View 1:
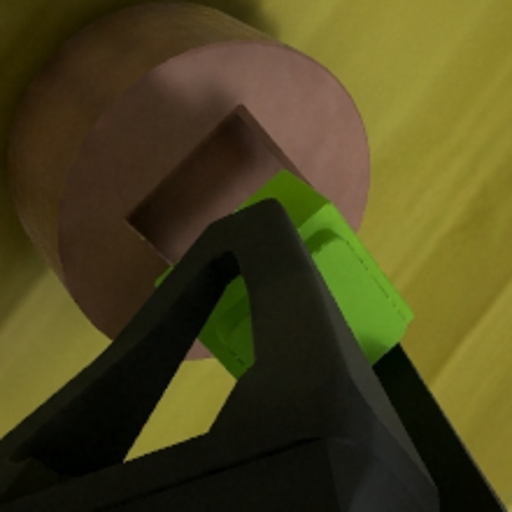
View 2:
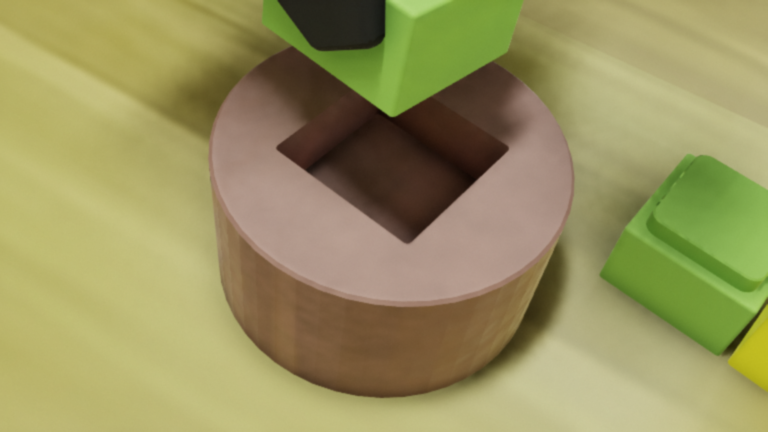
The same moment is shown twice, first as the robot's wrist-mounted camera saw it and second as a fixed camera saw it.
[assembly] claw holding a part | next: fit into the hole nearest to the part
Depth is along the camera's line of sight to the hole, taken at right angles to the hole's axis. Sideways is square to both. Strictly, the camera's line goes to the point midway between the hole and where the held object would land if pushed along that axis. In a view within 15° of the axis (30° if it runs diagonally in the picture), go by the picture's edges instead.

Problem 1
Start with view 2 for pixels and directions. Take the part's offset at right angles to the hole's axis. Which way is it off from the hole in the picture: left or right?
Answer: Left

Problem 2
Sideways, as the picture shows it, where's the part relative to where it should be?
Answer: Too far left

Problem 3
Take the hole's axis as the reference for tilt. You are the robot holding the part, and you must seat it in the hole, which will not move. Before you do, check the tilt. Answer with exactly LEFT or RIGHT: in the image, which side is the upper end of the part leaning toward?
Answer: RIGHT

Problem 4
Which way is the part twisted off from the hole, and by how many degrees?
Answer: Clockwise, 4°

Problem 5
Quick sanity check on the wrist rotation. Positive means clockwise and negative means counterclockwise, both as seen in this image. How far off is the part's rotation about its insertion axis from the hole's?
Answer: 4°

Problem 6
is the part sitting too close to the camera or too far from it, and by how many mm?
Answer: too far from the camera, 3.2 mm

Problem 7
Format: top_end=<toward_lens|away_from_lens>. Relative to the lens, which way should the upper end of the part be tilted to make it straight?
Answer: top_end=toward_lens

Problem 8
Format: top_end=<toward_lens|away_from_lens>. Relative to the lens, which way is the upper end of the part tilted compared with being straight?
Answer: top_end=away_from_lens

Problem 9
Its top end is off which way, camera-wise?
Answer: Away from the camera.
